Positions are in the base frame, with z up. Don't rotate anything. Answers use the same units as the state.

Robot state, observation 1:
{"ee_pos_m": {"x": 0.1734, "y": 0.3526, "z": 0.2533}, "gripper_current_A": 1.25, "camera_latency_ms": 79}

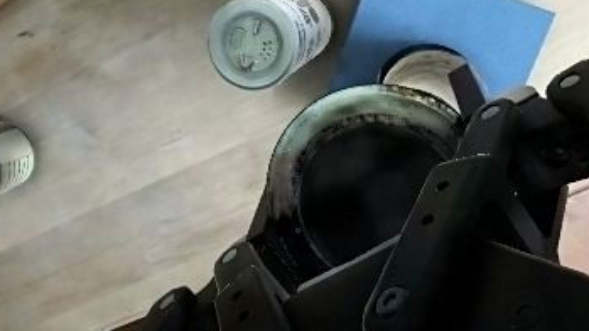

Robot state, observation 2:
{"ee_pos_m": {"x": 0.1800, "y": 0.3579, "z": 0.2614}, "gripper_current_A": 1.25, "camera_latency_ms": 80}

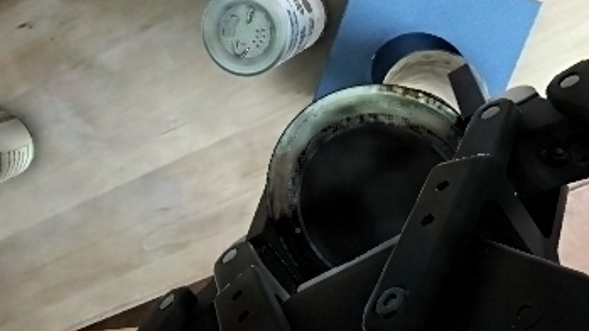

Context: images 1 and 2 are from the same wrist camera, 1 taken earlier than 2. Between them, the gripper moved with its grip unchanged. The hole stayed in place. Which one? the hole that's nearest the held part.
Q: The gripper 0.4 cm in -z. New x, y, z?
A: {"x": 0.1800, "y": 0.3579, "z": 0.2574}

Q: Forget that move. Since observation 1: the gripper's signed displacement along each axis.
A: {"x": 0.0066, "y": 0.0053, "z": 0.0081}

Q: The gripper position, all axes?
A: {"x": 0.1800, "y": 0.3579, "z": 0.2614}
